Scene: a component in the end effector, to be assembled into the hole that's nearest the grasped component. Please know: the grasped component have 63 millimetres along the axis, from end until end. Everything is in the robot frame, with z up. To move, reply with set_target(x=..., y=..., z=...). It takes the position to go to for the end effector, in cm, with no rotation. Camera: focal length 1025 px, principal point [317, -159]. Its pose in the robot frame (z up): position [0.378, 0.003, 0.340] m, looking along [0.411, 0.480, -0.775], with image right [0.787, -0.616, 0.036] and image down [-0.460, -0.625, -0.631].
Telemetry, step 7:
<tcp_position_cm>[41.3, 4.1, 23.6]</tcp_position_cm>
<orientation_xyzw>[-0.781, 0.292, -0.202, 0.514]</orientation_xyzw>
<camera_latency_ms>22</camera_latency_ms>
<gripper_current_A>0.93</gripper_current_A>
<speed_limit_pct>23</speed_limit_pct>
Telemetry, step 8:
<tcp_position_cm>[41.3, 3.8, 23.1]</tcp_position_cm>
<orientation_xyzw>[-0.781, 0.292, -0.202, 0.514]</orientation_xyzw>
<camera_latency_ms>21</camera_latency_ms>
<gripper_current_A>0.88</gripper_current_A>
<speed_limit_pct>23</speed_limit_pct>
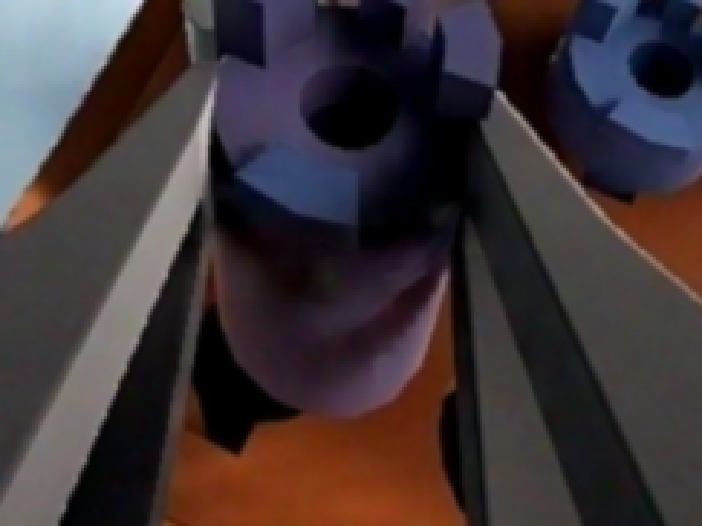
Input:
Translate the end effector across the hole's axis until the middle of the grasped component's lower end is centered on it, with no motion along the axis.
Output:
set_target(x=40.6, y=4.4, z=23.1)
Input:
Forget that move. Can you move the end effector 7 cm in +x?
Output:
set_target(x=48.3, y=3.8, z=23.1)
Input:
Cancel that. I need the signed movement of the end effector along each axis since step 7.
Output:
[0.0, -0.3, -0.5]
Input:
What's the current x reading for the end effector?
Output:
41.3 cm
